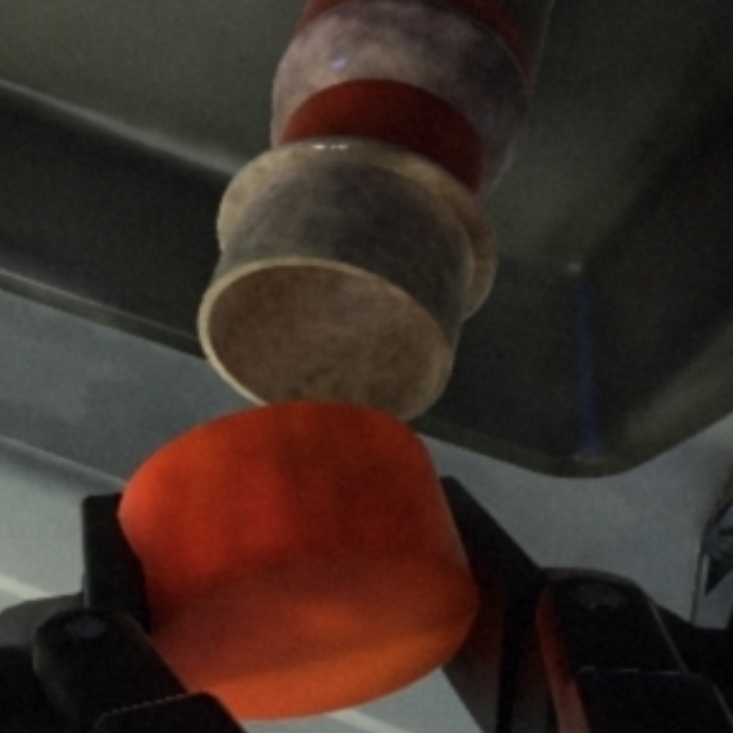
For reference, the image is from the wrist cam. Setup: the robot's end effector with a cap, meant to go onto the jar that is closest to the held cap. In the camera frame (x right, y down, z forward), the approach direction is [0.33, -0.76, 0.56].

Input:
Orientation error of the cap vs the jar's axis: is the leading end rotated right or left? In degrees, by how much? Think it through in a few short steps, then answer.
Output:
Leading end at (274, 501)
20 mm back along its center line: (304, 629)
If it were straight, that would be at (236, 627)
The difference has a component of 66.1 px right
At about 7.97 px/mm, that's 66.1 / 7.97 = 8.3 mm
Its rear end leans asin(8.3 / 20) = 25° that way, so its leading end points left
=> left, 25°

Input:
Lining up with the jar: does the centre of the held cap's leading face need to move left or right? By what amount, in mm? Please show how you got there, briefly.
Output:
Leading end at (274, 501), jar at (319, 351)
Gap along the axis ≈ 28.1 mm
Pushed straight on, it lands at (320, 352)
Its miss has a component of 1.0 px right
Scale that way ≈ 6.69 px/mm
Offset = 1.0 / 6.69 = 0.1 mm
=> left, 0.1 mm

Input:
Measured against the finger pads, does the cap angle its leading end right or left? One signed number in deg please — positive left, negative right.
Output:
2

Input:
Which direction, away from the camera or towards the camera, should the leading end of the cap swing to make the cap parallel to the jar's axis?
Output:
towards
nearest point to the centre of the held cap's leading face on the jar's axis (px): (273, 500)
